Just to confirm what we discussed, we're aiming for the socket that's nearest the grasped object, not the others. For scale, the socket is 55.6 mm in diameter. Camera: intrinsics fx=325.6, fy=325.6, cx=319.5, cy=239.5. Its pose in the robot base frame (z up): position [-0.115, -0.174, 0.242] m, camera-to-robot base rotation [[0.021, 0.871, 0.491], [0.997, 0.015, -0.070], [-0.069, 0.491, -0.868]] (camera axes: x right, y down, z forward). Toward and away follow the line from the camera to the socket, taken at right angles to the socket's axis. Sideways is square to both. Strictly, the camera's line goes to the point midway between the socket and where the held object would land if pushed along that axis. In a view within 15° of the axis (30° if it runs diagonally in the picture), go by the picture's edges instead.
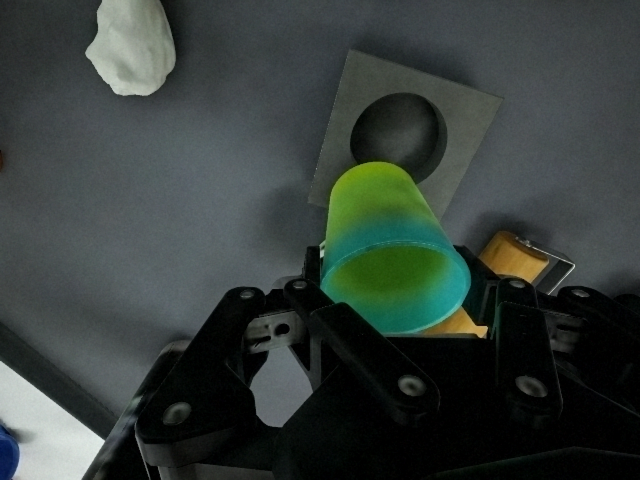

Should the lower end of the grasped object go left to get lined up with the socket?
No
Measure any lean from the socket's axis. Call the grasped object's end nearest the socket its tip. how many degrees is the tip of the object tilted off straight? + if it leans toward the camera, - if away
+13°
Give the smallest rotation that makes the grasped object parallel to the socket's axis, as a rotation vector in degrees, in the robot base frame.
[4, -13, 0]
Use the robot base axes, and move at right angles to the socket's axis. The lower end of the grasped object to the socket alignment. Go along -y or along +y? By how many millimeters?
13.6 mm +y
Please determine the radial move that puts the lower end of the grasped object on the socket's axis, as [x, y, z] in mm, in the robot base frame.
[-30.3, 13.6, 0.0]
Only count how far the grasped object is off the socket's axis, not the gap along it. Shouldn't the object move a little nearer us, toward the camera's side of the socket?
Yes
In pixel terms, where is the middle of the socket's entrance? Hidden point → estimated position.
(397, 144)
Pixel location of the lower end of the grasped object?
(372, 197)
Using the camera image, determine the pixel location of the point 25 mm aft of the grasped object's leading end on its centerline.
(377, 223)
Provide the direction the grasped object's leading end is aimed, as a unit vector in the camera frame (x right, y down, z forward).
[0.00, -0.67, 0.74]
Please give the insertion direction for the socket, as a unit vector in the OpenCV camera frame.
[0.07, -0.49, 0.87]
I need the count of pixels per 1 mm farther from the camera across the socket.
1.7
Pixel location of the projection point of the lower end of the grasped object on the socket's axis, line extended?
(399, 147)
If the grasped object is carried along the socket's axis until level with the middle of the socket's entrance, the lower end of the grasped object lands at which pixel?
(371, 193)
